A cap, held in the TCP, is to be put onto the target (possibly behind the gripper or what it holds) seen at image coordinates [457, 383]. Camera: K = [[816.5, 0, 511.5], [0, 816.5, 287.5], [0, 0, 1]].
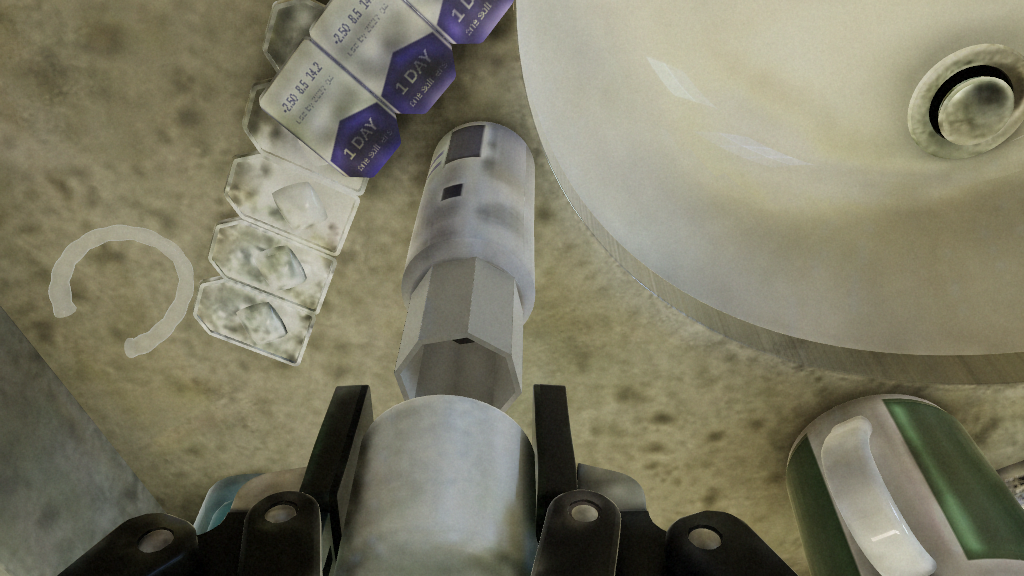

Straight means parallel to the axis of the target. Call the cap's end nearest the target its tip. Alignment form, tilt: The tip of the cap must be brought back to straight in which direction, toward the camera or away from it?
The tip must be brought back 4° toward the camera.

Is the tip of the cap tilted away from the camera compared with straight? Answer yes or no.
yes

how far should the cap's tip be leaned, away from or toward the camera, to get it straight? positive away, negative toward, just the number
-4°

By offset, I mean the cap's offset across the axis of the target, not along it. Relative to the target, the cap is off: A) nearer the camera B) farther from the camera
A

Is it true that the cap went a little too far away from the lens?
No
